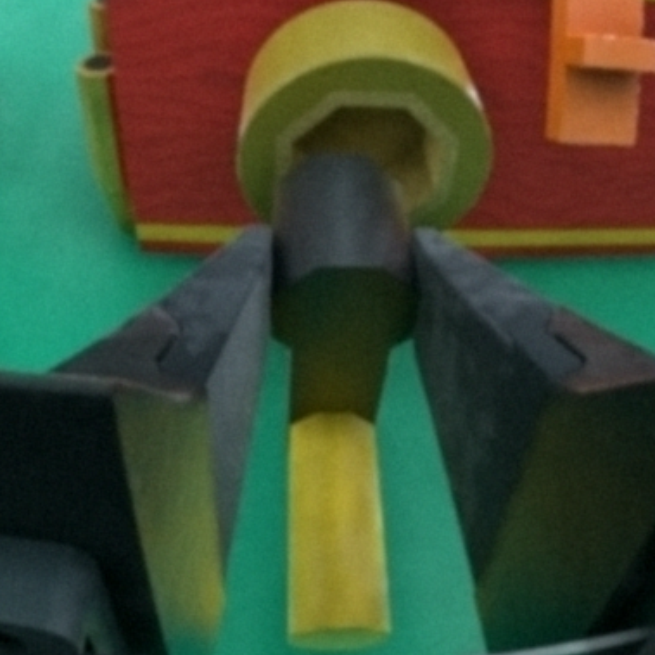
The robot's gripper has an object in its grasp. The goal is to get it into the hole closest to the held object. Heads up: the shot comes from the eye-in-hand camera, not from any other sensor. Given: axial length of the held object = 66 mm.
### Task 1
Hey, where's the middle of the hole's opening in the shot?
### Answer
(366,169)

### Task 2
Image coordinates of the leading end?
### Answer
(335,203)

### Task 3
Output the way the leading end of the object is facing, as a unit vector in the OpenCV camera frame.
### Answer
[0.00, -0.58, 0.81]

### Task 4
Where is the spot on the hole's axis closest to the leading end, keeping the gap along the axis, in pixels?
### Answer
(369,194)

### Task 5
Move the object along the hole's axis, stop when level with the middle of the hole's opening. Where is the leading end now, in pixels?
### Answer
(334,178)

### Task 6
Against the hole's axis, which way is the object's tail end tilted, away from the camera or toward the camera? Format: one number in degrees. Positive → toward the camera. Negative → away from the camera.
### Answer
+1

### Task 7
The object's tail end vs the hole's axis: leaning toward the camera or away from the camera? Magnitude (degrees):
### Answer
1° toward

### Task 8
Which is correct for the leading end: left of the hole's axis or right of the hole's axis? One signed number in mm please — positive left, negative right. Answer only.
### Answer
+6.1

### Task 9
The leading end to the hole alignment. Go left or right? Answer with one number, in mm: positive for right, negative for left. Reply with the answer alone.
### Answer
+6.1

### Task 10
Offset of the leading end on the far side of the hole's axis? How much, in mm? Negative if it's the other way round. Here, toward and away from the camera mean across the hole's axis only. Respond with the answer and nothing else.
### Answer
+1.4

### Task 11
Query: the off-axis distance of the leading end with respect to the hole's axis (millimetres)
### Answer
6.2
